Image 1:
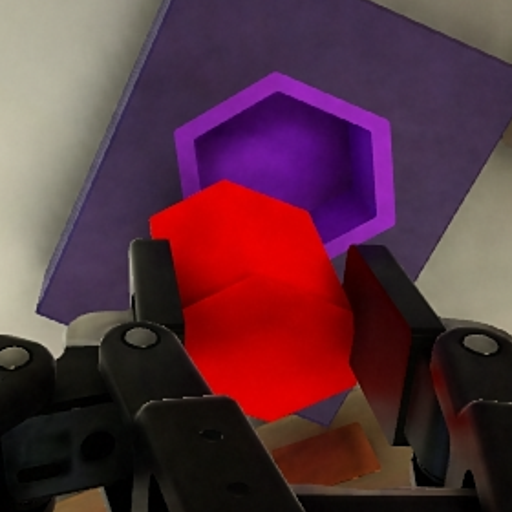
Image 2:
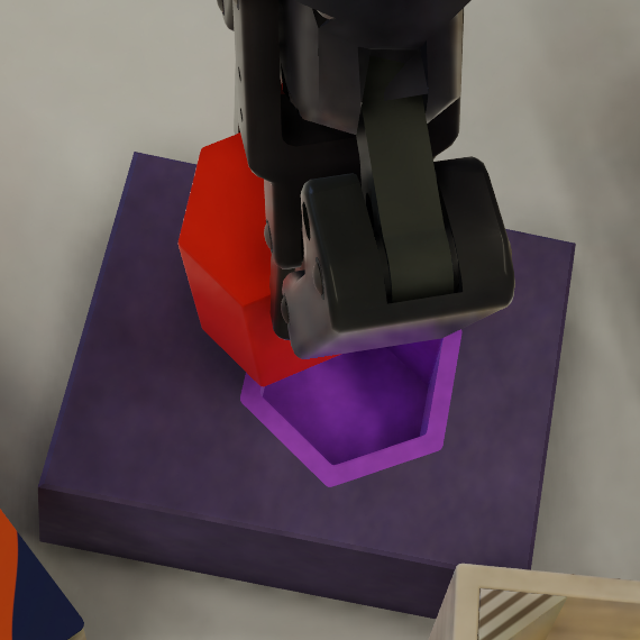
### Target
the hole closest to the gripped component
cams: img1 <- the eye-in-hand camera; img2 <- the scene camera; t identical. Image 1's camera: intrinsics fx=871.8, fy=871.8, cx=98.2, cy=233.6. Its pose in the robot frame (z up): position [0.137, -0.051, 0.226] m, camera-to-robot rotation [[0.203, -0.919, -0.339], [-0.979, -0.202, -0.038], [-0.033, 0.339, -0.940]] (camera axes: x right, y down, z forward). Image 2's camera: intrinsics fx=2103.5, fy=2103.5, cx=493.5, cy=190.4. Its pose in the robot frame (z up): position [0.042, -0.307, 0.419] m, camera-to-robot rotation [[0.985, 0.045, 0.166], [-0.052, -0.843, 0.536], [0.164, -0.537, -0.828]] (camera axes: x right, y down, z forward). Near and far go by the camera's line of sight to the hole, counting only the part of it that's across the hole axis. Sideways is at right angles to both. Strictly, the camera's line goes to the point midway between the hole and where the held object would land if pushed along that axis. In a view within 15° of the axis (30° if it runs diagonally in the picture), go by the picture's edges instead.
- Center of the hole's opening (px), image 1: (286,178)
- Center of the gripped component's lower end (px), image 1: (232,246)
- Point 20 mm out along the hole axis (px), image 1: (302,204)
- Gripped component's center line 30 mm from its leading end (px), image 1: (254,323)
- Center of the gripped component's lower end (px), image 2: (282,296)
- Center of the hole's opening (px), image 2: (353,364)
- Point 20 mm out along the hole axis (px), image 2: (363,318)
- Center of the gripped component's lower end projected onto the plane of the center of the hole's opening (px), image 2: (278,320)
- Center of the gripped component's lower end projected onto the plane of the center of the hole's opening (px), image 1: (228,231)

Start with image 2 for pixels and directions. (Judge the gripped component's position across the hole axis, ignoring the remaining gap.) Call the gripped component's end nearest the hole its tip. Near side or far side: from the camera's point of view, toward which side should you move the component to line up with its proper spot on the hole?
Near side

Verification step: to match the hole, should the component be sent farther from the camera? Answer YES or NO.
NO

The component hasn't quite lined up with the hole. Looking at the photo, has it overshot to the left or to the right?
It has overshot to the left.

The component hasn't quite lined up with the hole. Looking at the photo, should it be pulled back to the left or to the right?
It should be pulled back to the right.

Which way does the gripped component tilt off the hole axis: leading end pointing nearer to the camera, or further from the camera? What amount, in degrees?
Further, 6.0°

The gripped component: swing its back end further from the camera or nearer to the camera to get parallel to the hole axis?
Further

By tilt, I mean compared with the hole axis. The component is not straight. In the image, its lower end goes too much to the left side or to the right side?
right

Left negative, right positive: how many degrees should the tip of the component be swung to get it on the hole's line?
-8.4°

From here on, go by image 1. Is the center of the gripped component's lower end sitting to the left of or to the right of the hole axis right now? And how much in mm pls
Left, 17.5 mm

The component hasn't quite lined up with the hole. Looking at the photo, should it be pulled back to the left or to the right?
It should be pulled back to the right.
